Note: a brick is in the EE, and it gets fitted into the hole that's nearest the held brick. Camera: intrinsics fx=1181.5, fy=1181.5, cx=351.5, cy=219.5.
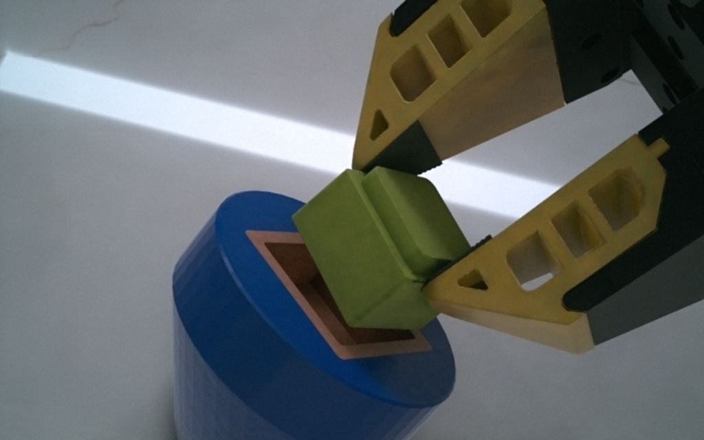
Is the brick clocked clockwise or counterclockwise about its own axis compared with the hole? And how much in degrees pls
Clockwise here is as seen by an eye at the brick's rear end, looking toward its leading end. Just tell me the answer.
3° clockwise

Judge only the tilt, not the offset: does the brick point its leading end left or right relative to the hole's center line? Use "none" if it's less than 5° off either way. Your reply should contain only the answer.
Left

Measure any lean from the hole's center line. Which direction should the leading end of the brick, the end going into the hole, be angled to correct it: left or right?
right

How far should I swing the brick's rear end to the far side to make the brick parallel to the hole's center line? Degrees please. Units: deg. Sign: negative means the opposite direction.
2

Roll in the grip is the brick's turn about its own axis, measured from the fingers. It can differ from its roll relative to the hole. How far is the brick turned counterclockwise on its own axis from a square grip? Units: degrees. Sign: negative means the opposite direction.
-1
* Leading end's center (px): (356, 274)
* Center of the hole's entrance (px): (341, 291)
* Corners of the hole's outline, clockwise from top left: (262, 242), (342, 244), (417, 339), (340, 345)
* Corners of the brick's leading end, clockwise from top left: (289, 215), (364, 227), (420, 330), (348, 327)
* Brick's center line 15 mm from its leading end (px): (400, 238)
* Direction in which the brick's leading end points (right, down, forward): [-0.70, 0.59, 0.41]
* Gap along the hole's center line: 6.1 mm
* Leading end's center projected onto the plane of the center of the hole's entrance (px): (341, 291)
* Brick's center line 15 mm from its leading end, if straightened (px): (393, 230)
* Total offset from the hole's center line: 0.2 mm
